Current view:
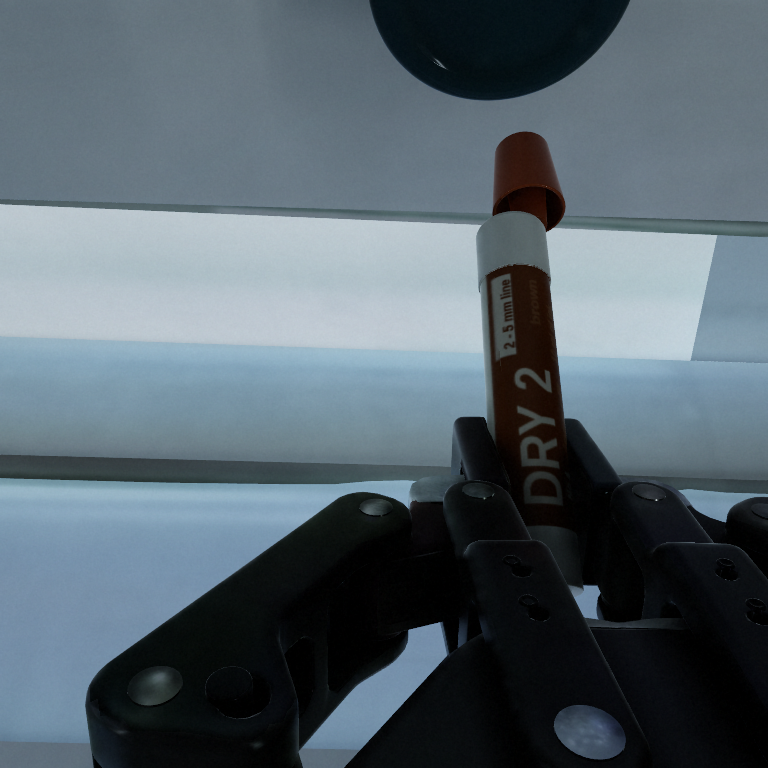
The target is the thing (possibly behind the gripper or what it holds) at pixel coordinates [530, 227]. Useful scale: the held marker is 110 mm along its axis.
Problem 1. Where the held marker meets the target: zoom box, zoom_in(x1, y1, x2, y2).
zoom_in(420, 160, 580, 320)
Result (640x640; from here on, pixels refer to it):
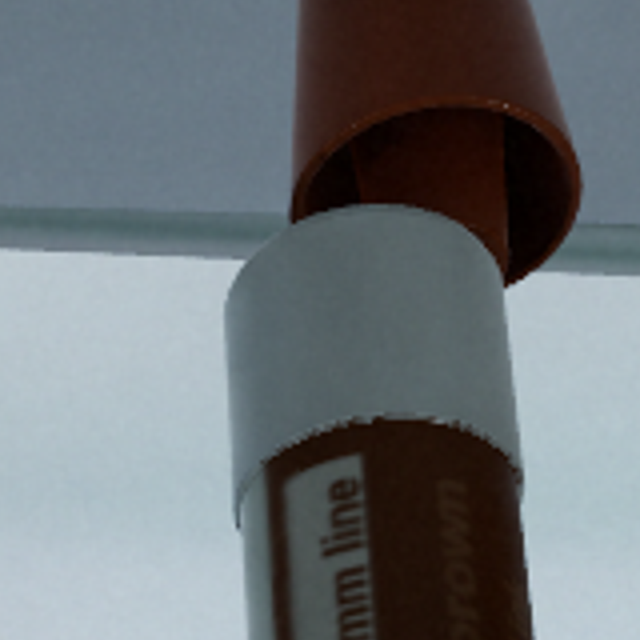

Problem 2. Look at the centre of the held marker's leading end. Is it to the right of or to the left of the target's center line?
left

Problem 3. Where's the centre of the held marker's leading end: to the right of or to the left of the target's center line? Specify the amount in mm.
left, 5.3 mm

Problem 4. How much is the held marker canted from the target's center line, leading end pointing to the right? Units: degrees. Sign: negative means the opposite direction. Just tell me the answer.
+1

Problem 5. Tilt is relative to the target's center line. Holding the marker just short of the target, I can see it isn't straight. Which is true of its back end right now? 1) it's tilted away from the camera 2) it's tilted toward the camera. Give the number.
1
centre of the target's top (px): [443, 271]
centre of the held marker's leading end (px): [361, 292]
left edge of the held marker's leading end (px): [222, 312]
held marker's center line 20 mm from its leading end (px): [383, 548]
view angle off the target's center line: 46°
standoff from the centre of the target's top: 1.0 mm
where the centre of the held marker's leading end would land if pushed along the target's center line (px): [360, 281]
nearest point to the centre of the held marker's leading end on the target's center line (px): [444, 281]
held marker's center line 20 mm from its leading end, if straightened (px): [387, 534]
